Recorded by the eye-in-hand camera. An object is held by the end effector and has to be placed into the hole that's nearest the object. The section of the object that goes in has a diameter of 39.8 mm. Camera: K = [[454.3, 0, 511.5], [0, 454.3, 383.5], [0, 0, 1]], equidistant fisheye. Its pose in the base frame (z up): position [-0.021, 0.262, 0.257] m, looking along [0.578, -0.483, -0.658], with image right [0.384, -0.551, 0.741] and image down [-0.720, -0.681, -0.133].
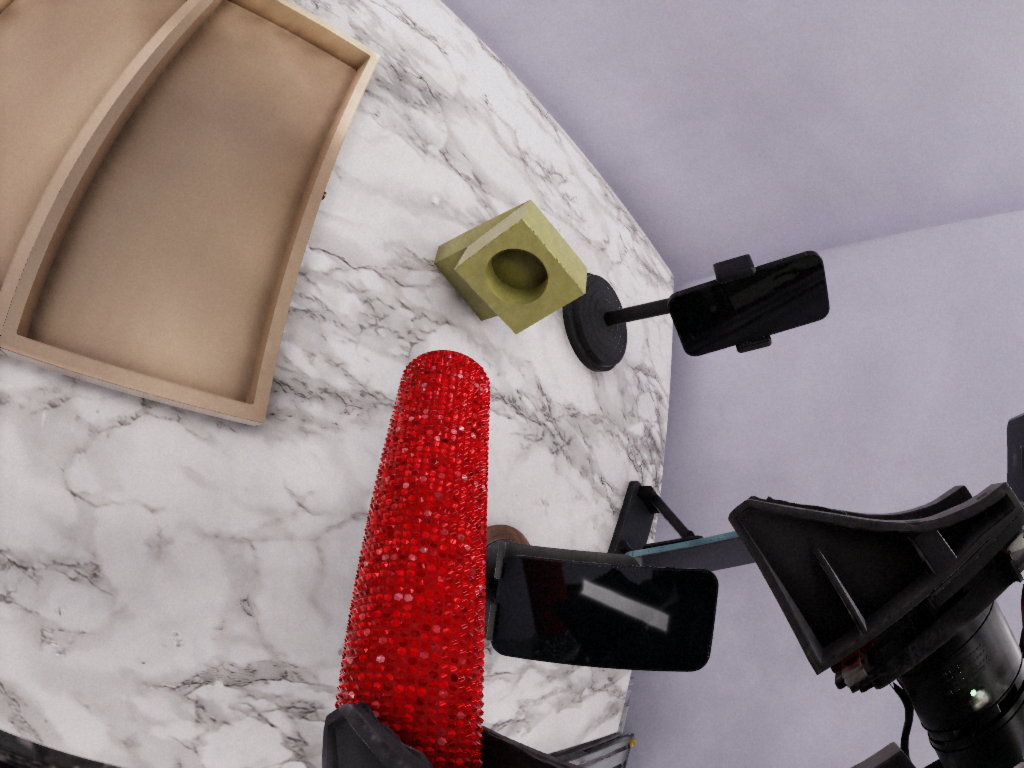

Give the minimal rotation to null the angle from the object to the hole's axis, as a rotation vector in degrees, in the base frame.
[-1, -9, -5]
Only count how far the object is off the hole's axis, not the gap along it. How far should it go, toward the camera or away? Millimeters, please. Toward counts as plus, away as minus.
-2.4 mm
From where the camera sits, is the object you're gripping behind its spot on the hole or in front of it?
In front
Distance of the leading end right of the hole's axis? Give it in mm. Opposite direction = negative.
-14.4
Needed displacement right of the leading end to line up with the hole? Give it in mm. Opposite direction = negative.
14.4
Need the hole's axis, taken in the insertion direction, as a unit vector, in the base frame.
[0.96, 0.00, -0.27]
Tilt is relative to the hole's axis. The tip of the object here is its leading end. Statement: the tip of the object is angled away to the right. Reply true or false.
false
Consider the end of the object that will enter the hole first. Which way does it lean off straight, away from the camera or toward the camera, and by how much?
Away from the camera, 4.0°
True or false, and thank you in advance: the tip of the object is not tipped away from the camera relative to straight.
False
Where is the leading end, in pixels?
(446, 382)
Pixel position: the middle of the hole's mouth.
(516, 277)
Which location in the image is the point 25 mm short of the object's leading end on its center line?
(440, 423)
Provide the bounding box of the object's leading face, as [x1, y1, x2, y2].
[404, 348, 488, 412]
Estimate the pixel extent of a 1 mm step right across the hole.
1.6
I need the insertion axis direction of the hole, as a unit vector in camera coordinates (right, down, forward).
[0.17, -0.66, 0.73]
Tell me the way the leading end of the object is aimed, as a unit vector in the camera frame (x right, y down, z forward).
[-0.01, -0.66, 0.75]
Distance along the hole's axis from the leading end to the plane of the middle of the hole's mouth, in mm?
112.2 mm
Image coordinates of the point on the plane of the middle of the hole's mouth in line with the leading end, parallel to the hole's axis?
(496, 266)
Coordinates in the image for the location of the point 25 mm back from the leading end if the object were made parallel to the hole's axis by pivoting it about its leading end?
(429, 422)
